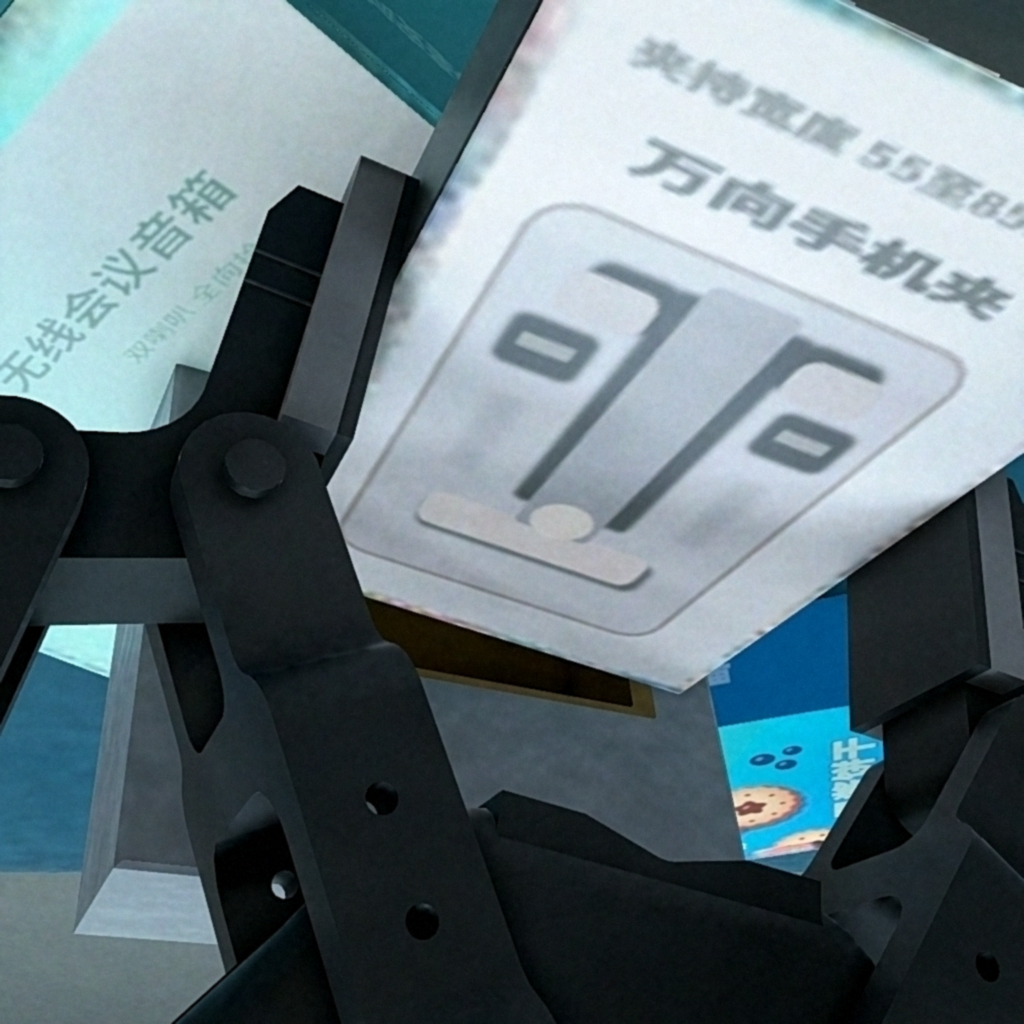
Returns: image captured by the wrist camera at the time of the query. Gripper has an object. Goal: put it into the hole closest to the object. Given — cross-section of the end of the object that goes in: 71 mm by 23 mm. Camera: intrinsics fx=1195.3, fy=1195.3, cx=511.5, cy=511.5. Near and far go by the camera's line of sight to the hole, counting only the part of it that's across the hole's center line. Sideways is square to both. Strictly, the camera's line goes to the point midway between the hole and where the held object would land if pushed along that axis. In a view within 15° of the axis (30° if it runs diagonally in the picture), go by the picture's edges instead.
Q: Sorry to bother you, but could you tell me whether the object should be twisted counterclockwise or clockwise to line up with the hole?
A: Counterclockwise
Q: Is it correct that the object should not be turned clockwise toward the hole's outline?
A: Yes
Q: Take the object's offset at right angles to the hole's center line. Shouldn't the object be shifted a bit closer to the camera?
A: No
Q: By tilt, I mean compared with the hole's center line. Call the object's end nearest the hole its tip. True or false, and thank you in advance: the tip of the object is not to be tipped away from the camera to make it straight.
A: True
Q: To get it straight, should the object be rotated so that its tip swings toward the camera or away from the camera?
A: Toward the camera
